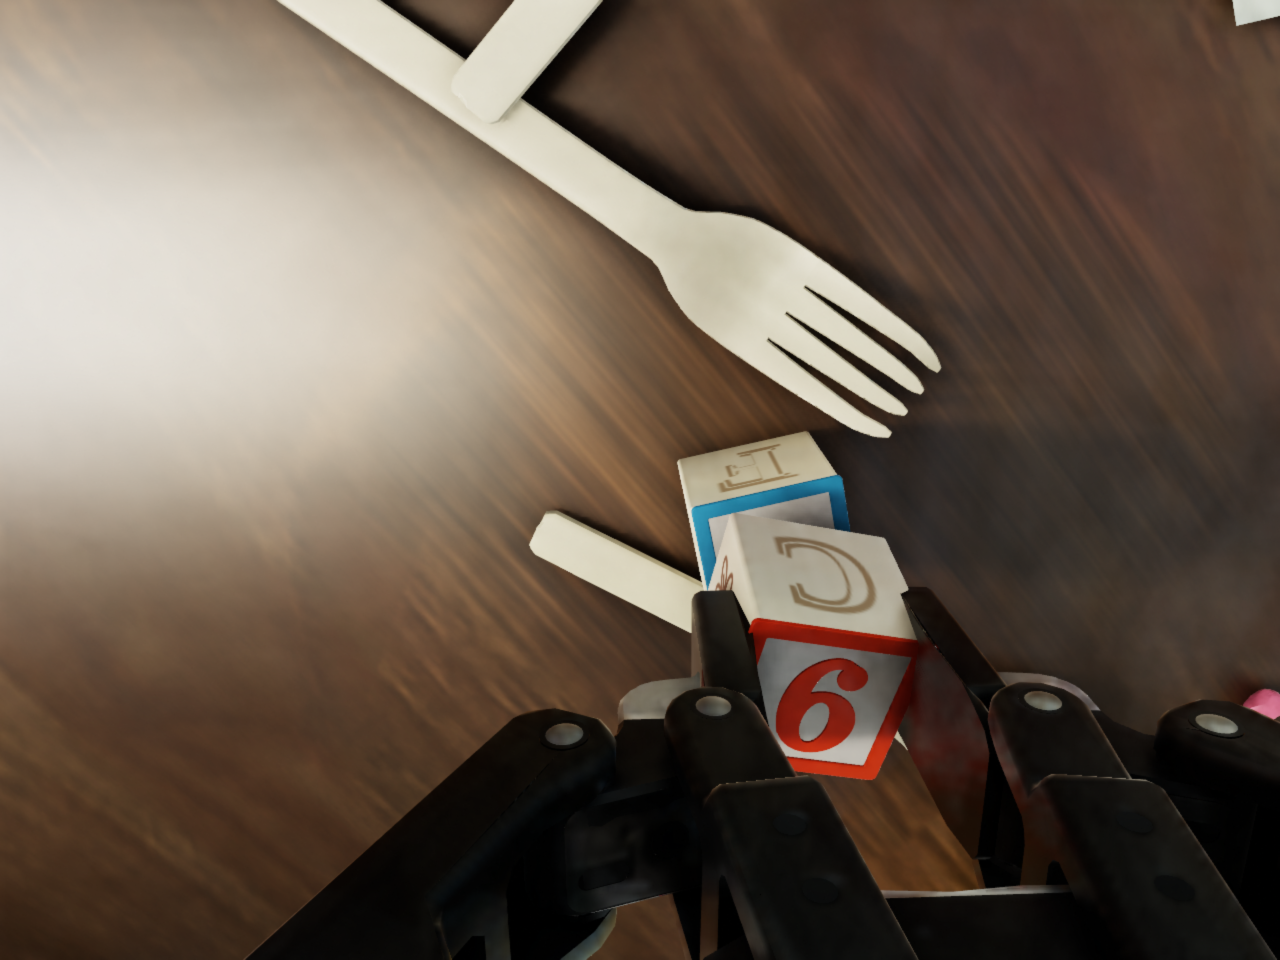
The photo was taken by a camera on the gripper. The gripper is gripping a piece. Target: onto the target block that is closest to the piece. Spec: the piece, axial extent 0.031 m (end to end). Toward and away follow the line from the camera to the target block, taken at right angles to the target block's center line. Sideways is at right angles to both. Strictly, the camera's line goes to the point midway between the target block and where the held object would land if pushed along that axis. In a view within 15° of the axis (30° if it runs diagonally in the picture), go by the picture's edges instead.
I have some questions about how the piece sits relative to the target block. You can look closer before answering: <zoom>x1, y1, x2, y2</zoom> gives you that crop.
<zoom>640, 380, 990, 730</zoom>
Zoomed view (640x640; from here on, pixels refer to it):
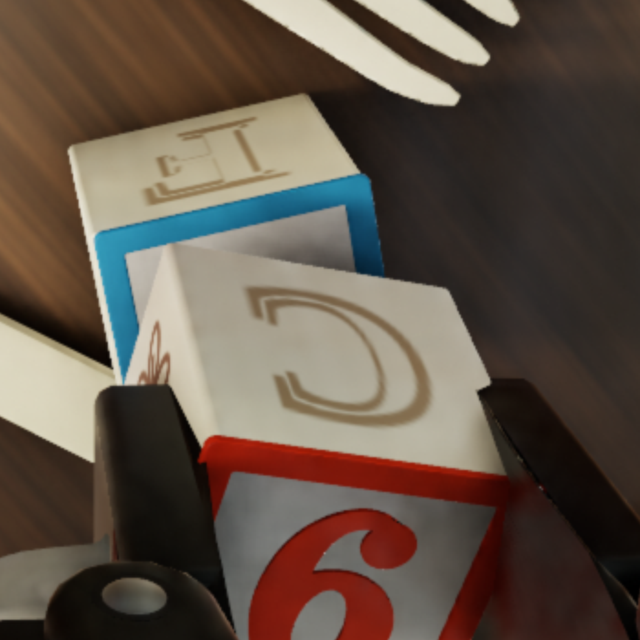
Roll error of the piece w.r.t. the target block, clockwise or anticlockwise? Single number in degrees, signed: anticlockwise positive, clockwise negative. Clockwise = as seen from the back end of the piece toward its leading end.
-24.2
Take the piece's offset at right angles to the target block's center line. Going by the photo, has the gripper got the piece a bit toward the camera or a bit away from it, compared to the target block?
A bit away from the camera, 2.6 mm.
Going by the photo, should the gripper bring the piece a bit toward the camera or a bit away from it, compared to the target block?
A bit toward the camera, 2.6 mm.
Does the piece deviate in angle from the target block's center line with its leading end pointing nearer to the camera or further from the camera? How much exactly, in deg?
nearer, 11.1°
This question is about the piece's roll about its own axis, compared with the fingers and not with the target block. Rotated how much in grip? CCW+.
-11.3°
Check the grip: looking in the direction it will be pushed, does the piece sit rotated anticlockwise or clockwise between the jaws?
It sits rotated clockwise between the jaws.
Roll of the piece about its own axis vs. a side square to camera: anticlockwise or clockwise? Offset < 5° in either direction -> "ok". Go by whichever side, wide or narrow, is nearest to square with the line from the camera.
clockwise
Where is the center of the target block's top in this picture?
[251, 330]
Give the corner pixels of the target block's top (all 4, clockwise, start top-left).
[84, 236], [369, 173], [412, 421], [139, 480]
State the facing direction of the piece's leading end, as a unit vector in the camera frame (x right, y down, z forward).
[-0.02, -0.50, 0.87]
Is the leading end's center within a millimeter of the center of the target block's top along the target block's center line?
no
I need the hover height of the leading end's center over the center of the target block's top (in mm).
7.6 mm
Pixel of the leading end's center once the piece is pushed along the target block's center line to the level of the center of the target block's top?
[255, 353]
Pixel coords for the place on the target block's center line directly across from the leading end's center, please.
[263, 360]
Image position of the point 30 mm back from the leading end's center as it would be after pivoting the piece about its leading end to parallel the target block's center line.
[324, 531]
